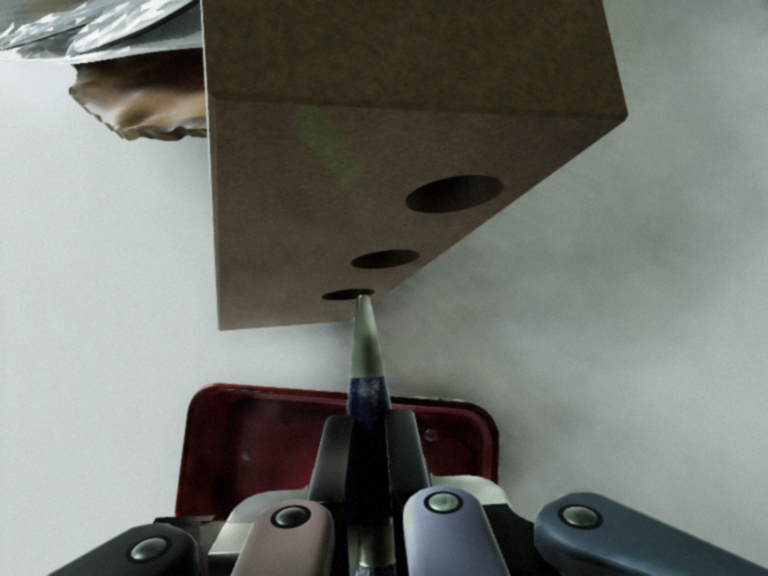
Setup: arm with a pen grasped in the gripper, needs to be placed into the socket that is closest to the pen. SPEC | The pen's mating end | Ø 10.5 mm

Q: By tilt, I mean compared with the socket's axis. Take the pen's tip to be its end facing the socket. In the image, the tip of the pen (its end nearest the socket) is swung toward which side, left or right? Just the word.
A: right
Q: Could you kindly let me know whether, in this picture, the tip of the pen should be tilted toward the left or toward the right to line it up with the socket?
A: The tip should be tilted toward the left.
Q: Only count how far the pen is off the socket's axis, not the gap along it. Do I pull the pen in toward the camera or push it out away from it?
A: Pull it in toward the camera, 4.5 mm.
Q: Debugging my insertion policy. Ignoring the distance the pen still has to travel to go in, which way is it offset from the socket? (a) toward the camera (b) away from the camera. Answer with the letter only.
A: b
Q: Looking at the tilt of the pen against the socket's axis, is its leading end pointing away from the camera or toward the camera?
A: Toward
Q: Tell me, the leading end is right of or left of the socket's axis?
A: Left
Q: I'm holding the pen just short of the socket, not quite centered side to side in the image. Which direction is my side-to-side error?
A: Leftward.
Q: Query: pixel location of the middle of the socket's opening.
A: (385, 259)
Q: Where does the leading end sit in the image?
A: (363, 295)
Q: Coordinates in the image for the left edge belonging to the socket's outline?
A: (350, 263)
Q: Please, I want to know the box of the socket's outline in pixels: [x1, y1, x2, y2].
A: [351, 249, 420, 268]
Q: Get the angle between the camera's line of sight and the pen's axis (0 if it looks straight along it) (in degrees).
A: 84°
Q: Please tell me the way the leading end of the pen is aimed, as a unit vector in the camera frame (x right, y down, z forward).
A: [-0.06, -0.99, 0.12]
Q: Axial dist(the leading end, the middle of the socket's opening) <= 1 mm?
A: No
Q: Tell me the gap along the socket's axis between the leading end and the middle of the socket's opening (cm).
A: 0.68 cm
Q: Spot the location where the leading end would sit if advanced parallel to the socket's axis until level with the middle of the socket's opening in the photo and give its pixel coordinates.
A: (359, 267)
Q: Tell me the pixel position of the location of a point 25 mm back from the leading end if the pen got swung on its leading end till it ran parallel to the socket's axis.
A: (375, 402)
